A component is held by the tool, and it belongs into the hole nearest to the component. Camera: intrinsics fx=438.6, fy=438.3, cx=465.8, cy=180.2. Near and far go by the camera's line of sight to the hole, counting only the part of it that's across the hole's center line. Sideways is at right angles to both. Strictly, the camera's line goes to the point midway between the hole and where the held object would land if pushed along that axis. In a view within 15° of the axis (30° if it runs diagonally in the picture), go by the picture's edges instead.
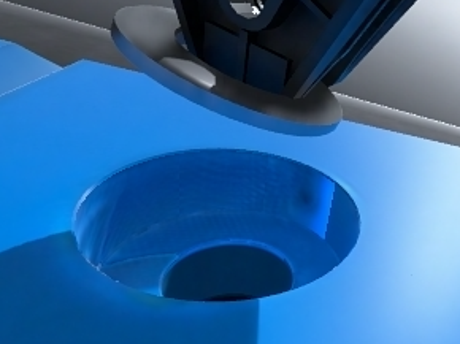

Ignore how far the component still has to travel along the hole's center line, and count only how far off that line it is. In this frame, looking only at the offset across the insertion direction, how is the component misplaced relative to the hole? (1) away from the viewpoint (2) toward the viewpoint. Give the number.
1
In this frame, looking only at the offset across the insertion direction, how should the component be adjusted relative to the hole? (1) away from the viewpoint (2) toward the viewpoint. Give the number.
2
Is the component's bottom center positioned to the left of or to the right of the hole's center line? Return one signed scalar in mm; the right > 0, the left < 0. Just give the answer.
-1
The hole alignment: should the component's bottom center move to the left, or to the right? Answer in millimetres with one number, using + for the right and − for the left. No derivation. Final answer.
+1
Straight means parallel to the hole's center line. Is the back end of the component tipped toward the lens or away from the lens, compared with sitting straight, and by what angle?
Away from the lens, 2°
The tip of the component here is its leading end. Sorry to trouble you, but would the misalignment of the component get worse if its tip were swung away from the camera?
No
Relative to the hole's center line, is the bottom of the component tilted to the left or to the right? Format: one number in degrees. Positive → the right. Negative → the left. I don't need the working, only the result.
-17
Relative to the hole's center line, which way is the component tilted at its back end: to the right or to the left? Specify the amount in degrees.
right, 17°
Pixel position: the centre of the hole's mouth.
x=236, y=209
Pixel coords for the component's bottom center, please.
x=239, y=79
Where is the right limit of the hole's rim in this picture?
x=358, y=212
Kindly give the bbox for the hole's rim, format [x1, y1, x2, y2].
[74, 148, 358, 300]
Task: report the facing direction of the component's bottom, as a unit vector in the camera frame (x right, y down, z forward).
[-0.53, 0.80, 0.28]
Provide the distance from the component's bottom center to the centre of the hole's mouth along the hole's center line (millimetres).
22 mm
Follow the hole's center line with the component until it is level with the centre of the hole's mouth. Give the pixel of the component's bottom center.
x=231, y=202
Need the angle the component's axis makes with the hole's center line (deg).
17°
